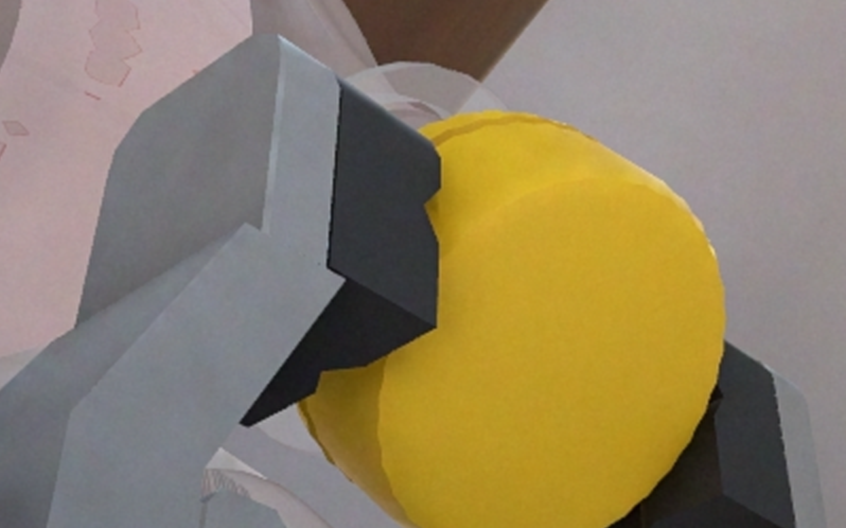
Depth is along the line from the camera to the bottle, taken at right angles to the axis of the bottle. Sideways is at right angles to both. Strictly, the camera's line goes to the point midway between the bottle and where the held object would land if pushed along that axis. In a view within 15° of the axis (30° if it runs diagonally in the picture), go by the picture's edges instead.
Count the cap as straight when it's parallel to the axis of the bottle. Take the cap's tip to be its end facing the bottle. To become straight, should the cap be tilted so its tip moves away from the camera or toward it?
It should be tilted so its tip moves toward the camera.
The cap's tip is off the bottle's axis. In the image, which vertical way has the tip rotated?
Up
